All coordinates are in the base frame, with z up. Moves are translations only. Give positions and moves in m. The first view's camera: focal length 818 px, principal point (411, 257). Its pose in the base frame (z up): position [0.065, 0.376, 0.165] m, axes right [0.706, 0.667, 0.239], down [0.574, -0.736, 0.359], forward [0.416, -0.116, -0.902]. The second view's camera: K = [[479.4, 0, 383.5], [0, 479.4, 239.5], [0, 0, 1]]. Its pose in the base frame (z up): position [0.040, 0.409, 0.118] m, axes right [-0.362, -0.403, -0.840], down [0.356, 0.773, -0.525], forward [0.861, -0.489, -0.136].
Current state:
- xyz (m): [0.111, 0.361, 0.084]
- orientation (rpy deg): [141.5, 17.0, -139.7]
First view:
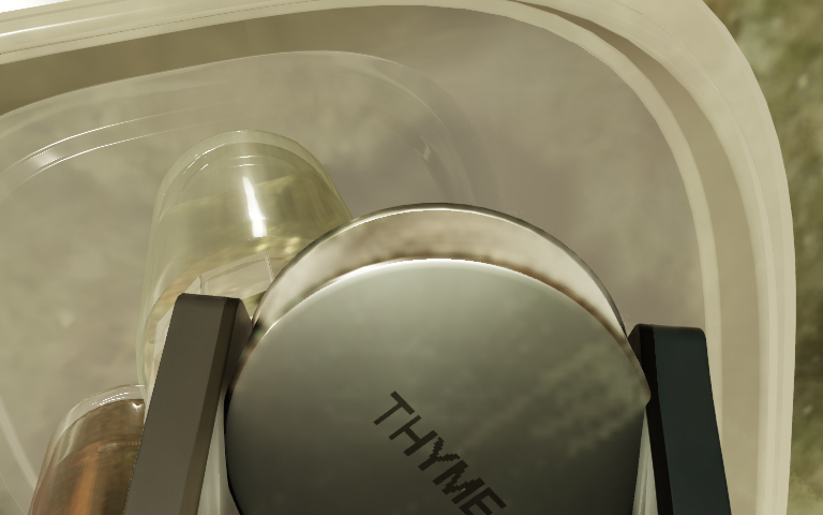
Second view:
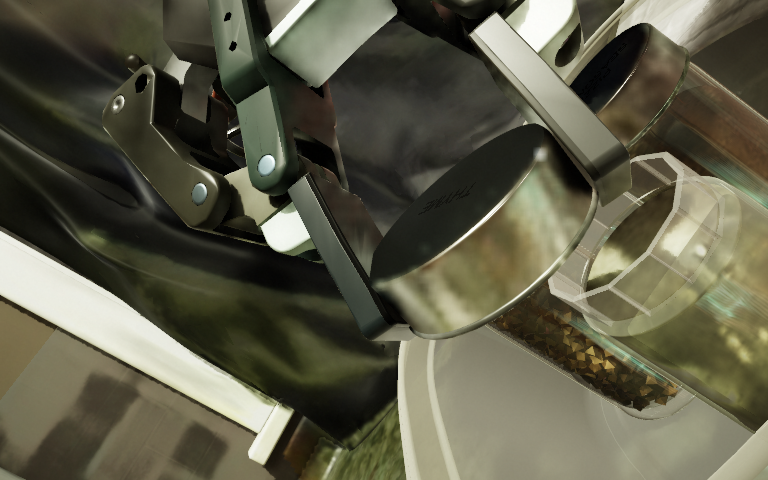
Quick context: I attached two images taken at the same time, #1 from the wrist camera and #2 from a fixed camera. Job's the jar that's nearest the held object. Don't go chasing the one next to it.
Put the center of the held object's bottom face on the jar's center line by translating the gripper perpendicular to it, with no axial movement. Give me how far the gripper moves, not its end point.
[-0.003, -0.020, 0.000]
